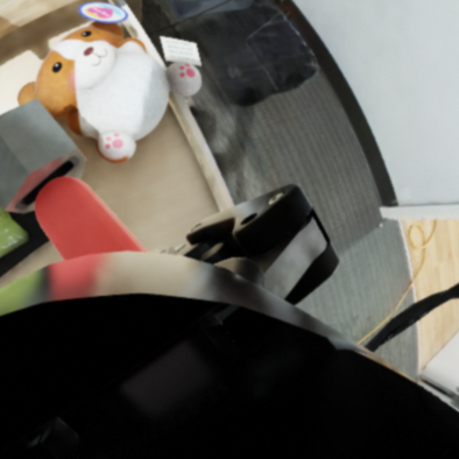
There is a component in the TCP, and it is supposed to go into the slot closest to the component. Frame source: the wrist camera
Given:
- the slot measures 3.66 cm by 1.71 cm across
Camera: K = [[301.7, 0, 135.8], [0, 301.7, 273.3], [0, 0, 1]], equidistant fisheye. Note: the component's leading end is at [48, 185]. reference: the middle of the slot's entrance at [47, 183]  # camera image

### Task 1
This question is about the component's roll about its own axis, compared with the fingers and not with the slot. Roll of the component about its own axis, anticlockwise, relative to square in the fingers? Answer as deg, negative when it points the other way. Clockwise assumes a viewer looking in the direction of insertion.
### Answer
14.2
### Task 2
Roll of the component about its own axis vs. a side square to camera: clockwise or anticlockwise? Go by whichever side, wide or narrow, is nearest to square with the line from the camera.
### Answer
anticlockwise
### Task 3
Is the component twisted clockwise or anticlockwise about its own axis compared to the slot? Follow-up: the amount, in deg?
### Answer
anticlockwise, 14.9°
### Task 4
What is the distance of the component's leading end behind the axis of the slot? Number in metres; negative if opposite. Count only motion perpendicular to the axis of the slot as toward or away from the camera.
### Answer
0.0025
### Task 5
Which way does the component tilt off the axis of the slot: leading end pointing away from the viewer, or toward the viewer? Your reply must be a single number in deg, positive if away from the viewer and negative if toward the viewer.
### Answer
-0.8
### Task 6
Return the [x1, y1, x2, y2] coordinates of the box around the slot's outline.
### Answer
[20, 160, 73, 205]
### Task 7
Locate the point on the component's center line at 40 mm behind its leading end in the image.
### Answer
[90, 239]
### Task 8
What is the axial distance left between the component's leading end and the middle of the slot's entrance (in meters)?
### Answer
0.0005 m
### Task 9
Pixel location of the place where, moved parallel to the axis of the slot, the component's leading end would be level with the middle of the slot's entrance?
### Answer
[47, 185]
